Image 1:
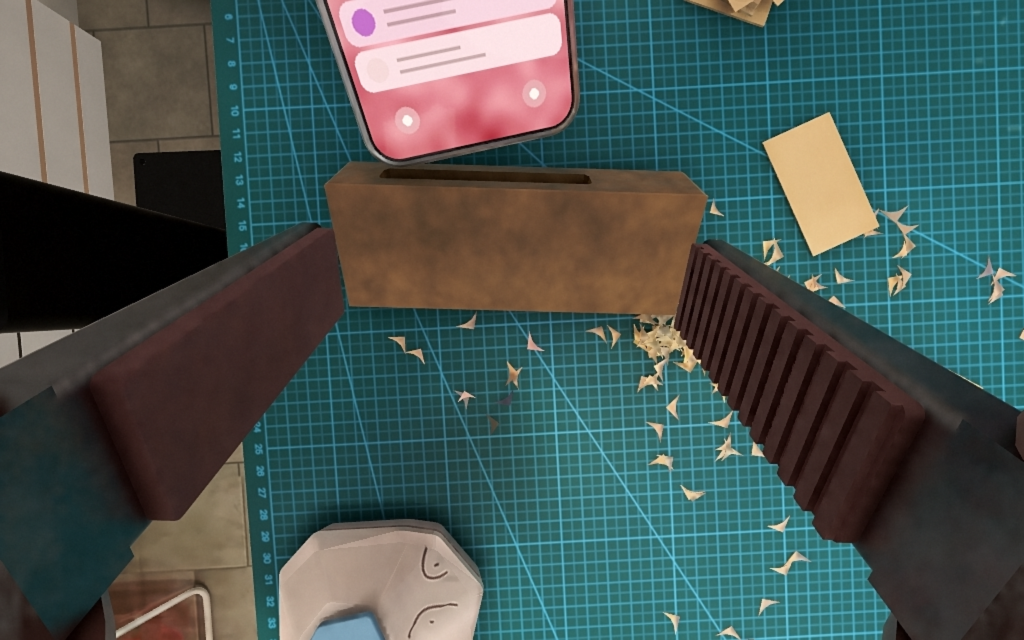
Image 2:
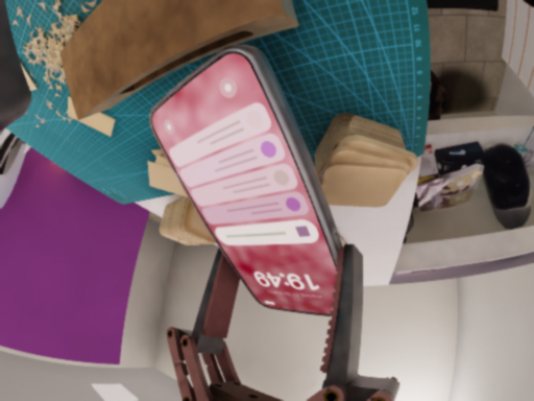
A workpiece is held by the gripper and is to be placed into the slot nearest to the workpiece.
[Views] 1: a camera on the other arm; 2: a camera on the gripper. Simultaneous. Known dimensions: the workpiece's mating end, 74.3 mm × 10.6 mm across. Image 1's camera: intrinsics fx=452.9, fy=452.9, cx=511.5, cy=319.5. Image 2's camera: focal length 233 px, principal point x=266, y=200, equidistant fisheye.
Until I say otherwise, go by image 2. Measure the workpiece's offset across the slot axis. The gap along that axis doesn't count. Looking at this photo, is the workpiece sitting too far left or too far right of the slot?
It's sitting too far right.
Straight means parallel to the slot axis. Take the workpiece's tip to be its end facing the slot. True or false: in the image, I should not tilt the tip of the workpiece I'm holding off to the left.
True
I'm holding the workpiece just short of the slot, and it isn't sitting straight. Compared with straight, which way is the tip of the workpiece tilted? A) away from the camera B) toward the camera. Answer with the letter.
A
